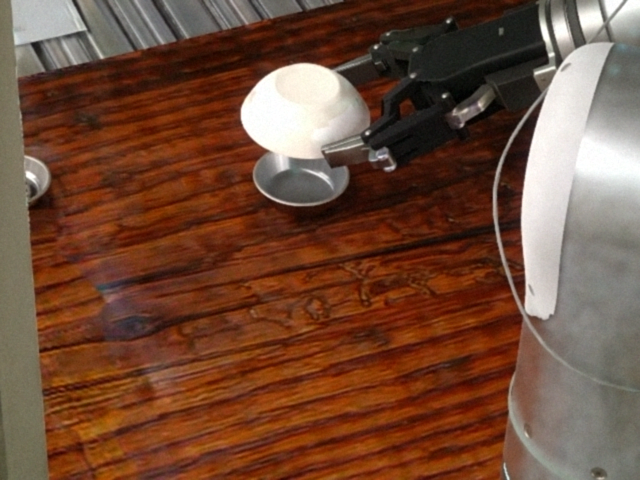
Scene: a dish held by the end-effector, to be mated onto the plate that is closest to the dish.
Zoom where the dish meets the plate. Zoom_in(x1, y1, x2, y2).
zoom_in(180, 30, 380, 230)
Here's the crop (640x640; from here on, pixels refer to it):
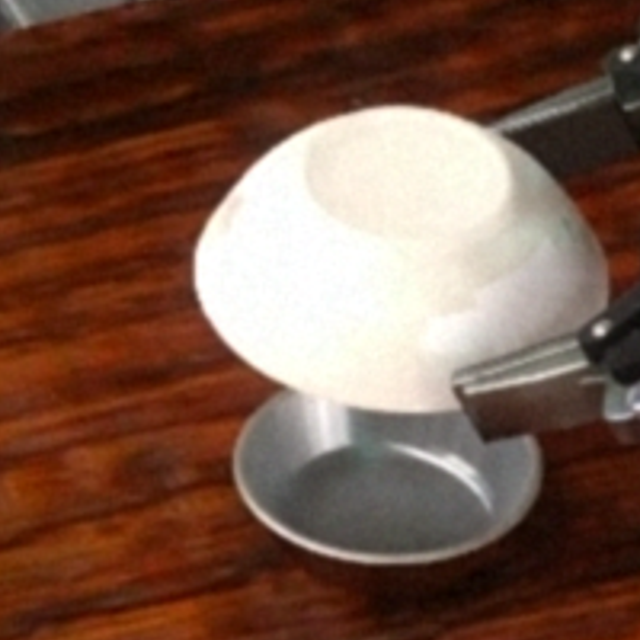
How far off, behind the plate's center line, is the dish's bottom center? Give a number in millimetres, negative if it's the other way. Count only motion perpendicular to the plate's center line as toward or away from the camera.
5
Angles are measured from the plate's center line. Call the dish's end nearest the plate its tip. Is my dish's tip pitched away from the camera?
Yes.
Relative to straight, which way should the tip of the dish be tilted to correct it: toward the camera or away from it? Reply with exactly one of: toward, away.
toward
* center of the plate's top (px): (388, 460)
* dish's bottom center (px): (401, 277)
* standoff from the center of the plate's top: 53 mm
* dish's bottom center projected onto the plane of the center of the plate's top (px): (396, 447)
